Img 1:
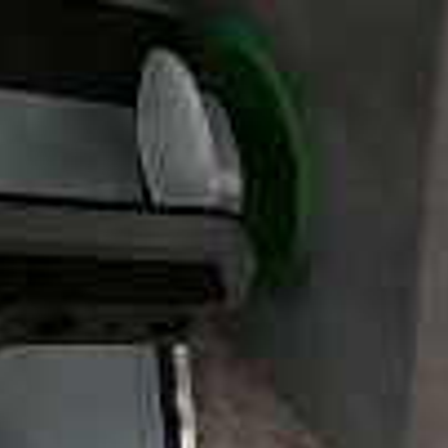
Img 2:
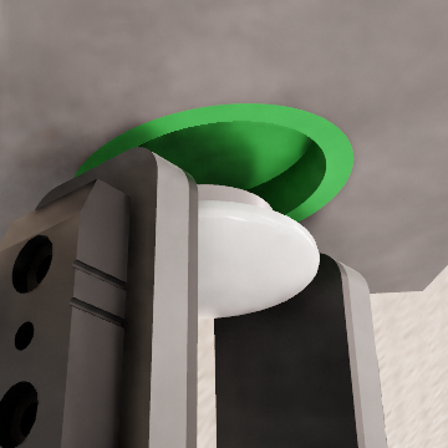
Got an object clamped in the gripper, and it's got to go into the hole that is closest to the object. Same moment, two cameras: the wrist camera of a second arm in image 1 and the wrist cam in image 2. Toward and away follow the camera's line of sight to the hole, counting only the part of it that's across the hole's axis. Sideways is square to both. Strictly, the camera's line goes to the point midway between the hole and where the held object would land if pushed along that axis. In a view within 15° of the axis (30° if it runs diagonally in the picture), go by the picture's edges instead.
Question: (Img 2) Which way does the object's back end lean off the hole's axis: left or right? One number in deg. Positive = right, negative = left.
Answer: -7.4

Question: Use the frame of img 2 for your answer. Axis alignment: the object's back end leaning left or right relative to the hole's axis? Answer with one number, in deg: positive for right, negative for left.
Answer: -7.4

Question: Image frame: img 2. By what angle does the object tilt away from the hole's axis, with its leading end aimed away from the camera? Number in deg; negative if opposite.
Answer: 2.8

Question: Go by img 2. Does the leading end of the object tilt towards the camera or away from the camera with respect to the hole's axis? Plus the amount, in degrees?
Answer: 2.8° away

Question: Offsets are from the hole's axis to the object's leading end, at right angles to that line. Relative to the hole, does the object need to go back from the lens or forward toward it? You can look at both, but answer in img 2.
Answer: Forward toward the lens, 1 mm.

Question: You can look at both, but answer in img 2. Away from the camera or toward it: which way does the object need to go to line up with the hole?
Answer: toward

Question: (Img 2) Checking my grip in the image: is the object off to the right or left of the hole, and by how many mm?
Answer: Left, 2 mm

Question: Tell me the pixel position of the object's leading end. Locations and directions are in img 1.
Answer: (219, 163)

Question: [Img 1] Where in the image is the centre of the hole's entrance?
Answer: (249, 157)

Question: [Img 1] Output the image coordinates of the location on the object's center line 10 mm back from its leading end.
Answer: (154, 156)

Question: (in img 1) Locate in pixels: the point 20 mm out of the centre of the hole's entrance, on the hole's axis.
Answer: (125, 151)

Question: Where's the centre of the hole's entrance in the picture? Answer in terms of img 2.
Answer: (212, 186)

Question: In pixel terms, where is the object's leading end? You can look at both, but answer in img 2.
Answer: (202, 222)

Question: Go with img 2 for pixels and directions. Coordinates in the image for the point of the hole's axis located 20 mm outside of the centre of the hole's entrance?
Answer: (237, 327)

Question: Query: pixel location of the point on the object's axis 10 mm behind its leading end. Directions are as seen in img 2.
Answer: (203, 291)

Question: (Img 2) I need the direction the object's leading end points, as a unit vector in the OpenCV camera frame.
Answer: [-0.01, -0.84, 0.55]

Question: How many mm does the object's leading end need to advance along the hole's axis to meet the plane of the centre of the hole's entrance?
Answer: 4 mm

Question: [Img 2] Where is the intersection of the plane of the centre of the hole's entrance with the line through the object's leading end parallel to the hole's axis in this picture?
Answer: (197, 193)

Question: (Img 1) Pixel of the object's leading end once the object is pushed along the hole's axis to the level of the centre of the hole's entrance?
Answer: (244, 165)

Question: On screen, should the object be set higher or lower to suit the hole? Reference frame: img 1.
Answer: higher
